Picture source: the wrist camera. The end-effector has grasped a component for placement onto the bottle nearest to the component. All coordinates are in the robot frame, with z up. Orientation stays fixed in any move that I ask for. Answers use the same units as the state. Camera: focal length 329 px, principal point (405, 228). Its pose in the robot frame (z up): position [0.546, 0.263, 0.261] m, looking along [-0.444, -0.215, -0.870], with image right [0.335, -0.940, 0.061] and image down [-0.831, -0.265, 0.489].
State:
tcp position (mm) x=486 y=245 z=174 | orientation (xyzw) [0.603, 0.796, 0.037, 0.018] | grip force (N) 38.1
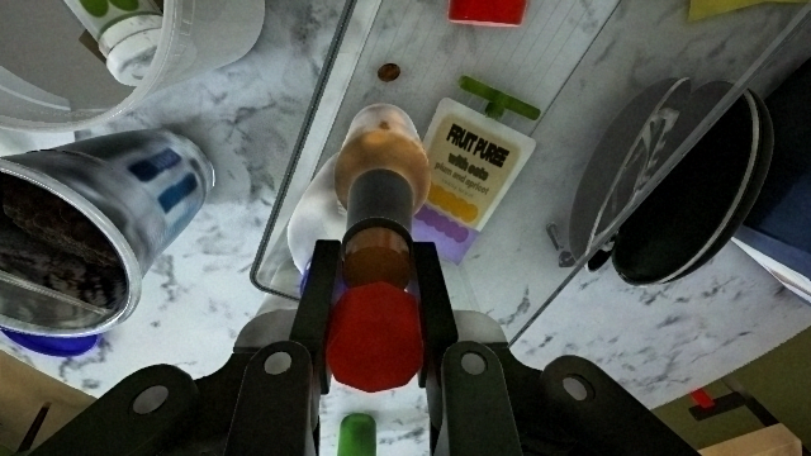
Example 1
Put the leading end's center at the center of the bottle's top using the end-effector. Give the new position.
x=491 y=247 z=161
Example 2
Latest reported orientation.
[0.603, 0.796, 0.037, 0.018]
